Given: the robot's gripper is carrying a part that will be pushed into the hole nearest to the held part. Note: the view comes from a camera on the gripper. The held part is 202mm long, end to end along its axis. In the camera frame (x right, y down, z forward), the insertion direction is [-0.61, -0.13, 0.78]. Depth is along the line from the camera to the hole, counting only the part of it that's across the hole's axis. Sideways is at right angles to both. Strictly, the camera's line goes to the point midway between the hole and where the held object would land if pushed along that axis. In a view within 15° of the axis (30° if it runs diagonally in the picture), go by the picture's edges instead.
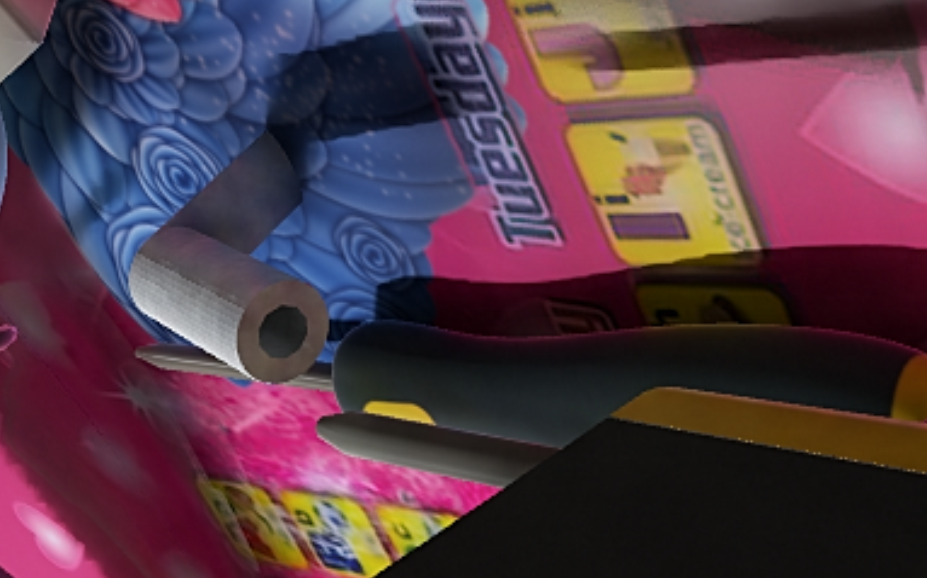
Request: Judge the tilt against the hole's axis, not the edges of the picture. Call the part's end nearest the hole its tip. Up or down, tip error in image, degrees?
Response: Down 13°
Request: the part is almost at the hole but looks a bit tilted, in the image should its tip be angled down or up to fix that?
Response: its tip should be angled up.
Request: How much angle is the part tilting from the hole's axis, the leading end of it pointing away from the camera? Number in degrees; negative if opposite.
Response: -7
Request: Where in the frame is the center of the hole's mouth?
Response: (283, 332)
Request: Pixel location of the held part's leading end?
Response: (323, 426)
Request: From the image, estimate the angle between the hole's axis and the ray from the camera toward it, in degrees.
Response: 34°
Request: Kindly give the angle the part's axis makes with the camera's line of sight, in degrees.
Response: 45°
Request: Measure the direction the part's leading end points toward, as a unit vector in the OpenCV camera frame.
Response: [-0.77, 0.01, 0.63]
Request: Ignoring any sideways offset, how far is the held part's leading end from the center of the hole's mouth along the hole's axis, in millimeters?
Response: 19 mm
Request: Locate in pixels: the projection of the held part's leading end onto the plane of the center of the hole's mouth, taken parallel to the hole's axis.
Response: (260, 388)
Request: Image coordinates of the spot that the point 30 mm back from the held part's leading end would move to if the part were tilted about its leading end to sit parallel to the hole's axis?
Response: (444, 501)
